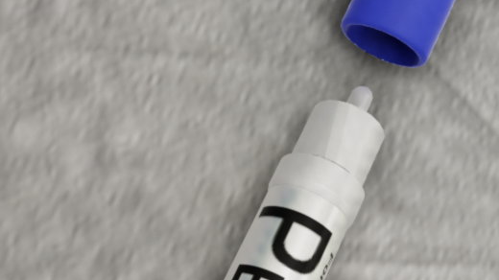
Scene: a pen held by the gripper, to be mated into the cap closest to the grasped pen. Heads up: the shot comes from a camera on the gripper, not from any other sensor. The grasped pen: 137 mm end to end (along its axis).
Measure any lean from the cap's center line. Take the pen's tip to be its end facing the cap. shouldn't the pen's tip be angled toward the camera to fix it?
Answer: yes
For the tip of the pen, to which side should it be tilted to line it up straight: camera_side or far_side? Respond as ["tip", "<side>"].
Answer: ["tip", "camera_side"]
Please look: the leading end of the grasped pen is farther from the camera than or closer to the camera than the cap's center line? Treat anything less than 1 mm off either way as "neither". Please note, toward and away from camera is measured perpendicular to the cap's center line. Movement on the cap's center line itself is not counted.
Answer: Closer
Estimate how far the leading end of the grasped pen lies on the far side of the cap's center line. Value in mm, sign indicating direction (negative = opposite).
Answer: -2.8
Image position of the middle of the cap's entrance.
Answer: (382, 45)
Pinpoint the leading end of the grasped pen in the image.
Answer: (365, 88)
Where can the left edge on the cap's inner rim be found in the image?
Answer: (345, 28)
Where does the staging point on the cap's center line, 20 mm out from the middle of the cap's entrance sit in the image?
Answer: (335, 146)
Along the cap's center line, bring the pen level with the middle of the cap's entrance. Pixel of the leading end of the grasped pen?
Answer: (387, 42)
